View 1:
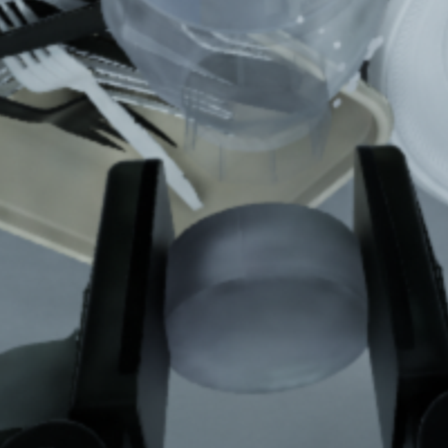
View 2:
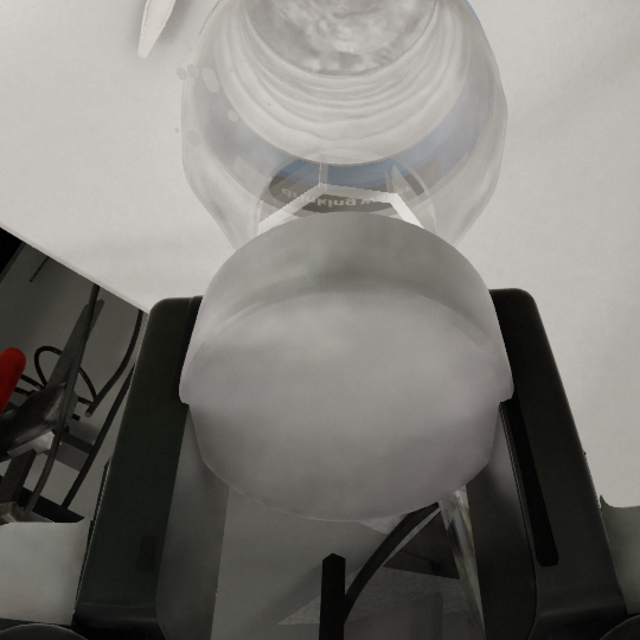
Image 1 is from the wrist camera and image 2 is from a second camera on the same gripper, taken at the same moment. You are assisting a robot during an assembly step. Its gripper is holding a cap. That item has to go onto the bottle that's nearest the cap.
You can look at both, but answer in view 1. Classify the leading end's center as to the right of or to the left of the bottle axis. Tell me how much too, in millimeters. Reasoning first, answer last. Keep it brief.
Leading end at (263, 265), bottle at (257, 137)
Gap along the axis ≈ 20.9 mm
Pushed straight on, it lands at (256, 160)
Its miss has a component of 1.8 px to the left
Scale that way ≈ 6.18 px/mm
Offset = 1.8 / 6.18 = 0.3 mm
So: 0.3 mm left
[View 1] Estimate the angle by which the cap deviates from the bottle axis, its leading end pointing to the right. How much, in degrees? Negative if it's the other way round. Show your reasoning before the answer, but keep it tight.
Leading end at (263, 265)
10 mm back along its center line: (267, 327)
If it were straight, that would be at (267, 327)
The difference has a component of 0.2 px to the right
At about 7.38 px/mm, that's 0.2 / 7.38 = 0.0 mm
Its tail end leans asin(0.0 / 10) = 0° that way
So: 0
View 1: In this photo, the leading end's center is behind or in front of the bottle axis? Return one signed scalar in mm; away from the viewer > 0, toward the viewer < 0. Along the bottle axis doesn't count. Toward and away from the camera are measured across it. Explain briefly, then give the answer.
View 1: leading end at (263, 265), bottle at (257, 137)
View 2: leading end at (346, 338), bottle at (345, 267)
Let g be the gap along the axis, d the offset away from view 1's camera, and s the offset to the right in view 1
s ≈ -0.3 mm
In view 1 it looks 18.6 mm out along the axis: 0.71 g + 0.7 d = 18.6
In view 2 it looks 7.0 mm out along the axis: 0.55 g - 0.84 d + 0.02 s = 7.0
Solving: g = 20.9 mm, d = 5.4 mm
So: 5.4
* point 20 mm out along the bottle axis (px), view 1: (263, 237)
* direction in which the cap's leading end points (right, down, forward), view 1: [-0.11, -0.63, 0.77]
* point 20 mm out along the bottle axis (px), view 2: (345, 372)
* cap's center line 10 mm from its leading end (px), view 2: (346, 407)
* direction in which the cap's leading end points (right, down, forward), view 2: [0.08, -0.51, 0.86]
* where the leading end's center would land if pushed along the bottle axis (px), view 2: (346, 231)
